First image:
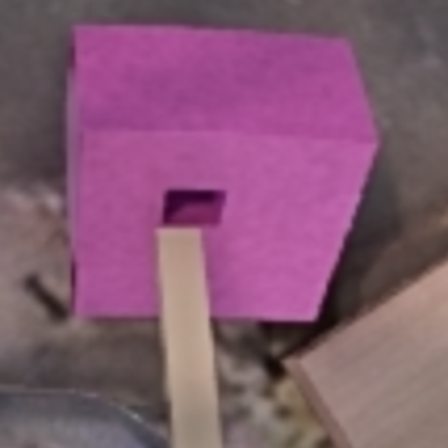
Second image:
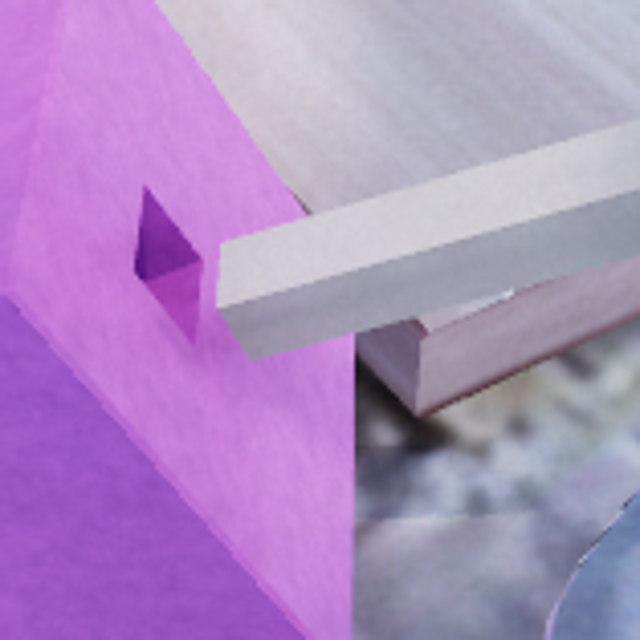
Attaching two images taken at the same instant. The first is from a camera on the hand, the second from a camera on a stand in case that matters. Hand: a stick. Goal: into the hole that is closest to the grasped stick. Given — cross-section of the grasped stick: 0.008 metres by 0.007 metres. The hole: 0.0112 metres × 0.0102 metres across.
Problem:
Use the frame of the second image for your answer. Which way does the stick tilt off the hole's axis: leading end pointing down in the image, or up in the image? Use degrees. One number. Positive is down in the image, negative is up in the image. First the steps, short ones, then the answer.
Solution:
Leading end at x=235, y=302
20 mm back along its center line: x=457, y=239
If it were straight, that would be at x=448, y=224
The difference has a component of 17.6 px down in the image
At about 12.1 px/mm, that's 17.6 / 12.1 = 1.5 mm
Its back end leans asin(1.5 / 20) = 4° that way, so its leading end points up in the image
So: -4
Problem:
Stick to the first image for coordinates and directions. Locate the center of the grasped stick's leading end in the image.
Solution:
x=176, y=238
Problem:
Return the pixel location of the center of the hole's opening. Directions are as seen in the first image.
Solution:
x=193, y=207
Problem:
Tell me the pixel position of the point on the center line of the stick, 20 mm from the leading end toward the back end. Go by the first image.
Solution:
x=185, y=329
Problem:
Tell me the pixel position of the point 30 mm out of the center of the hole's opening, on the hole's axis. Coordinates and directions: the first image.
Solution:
x=209, y=336
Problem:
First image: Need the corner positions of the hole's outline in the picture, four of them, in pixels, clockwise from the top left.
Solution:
x=166, y=188, x=226, y=190, x=219, y=226, x=161, y=224
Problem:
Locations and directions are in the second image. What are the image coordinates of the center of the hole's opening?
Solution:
x=169, y=265
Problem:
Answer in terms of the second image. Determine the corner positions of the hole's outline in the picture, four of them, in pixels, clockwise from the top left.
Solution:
x=144, y=183, x=203, y=260, x=195, y=347, x=133, y=271
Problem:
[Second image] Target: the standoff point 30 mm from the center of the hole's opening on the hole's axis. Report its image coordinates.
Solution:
x=488, y=143
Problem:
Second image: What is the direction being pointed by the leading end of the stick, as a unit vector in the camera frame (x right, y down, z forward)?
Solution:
[-0.91, 0.26, 0.33]
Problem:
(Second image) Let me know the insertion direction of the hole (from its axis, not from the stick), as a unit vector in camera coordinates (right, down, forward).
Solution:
[-0.86, 0.32, 0.40]
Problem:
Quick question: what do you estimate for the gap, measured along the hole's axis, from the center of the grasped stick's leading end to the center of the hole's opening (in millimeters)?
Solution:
4.5
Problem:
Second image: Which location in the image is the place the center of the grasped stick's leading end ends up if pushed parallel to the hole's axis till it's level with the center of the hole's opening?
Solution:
x=190, y=319
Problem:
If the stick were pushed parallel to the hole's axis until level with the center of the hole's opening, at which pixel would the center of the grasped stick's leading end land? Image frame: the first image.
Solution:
x=174, y=220
